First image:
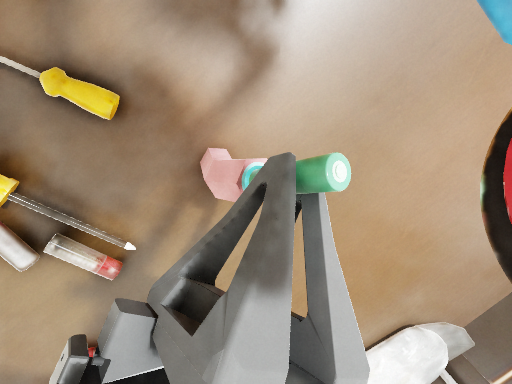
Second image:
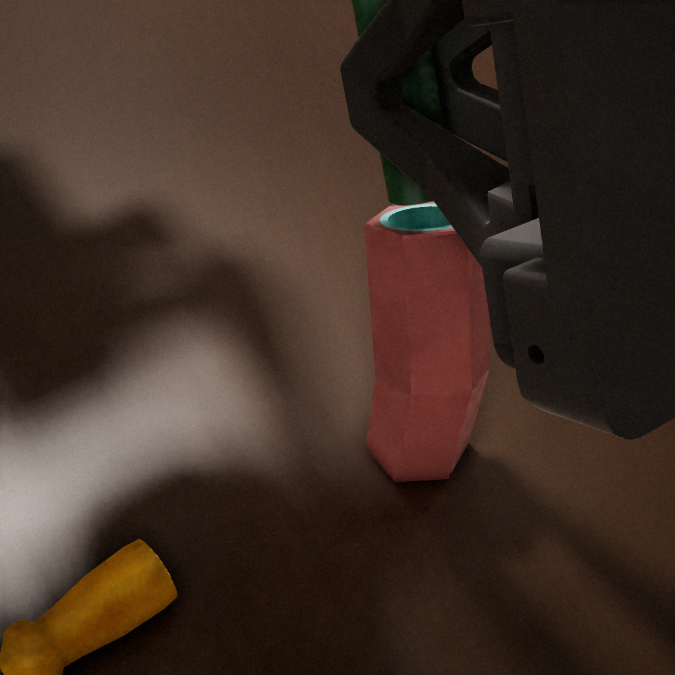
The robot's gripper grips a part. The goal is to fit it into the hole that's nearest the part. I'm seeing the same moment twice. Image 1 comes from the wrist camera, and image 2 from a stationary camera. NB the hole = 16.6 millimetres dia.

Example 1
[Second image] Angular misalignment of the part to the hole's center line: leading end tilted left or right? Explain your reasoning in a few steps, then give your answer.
Leading end at (421, 197)
20 mm back along its center line: (405, 103)
If it were straight, that would be at (417, 102)
The difference has a component of 11.8 px left
At about 4.89 px/mm, that's 11.8 / 4.89 = 2.4 mm
Its rear end leans asin(2.4 / 20) = 7° that way, so its leading end points right
=> Right
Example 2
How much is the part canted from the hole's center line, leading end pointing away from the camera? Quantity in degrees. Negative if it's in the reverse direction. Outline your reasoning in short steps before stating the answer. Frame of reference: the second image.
If it were straight, the part would be seen about 75° from end-on
It's seen about 78° from end-on
Its rear end leans 78 - 75 = 3° away from the camera, so its leading end points towards the camera
=> -3
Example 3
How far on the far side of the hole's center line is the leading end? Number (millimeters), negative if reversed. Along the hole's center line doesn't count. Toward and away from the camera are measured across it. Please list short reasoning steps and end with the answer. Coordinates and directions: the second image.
The second image: leading end at (421, 197), hole at (426, 217)
The first image: leading end at (259, 182), hole at (257, 181)
Let g be the gap along the axis, d the offset away from the second image's camera, and s the offset to the right in the second image
s ≈ -0.7 mm
In the second image it looks 4.2 mm out along the axis: 0.96 g + 0.28 d = 4.2
In the first image it looks 0.9 mm out along the axis: 0.58 g + 0.7 d + 0.42 s = 0.9
Solving: g = 5.1 mm, d = -2.5 mm
=> -2.5
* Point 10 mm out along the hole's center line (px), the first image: (269, 182)
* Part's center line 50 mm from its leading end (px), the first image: (341, 171)
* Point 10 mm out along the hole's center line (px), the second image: (423, 171)
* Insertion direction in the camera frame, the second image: [0.08, 0.91, 0.40]
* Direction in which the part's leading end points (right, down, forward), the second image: [0.20, 0.92, 0.33]
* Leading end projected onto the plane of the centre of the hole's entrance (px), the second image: (422, 220)
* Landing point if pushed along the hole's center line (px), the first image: (253, 182)
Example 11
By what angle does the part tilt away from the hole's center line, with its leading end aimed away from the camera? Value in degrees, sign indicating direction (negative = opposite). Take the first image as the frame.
1
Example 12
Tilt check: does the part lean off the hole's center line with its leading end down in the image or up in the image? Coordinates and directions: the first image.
Down
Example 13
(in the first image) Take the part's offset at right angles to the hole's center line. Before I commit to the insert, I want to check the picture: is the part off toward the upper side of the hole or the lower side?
It's off toward the lower side in the picture.
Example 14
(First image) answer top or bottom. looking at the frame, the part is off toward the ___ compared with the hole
bottom
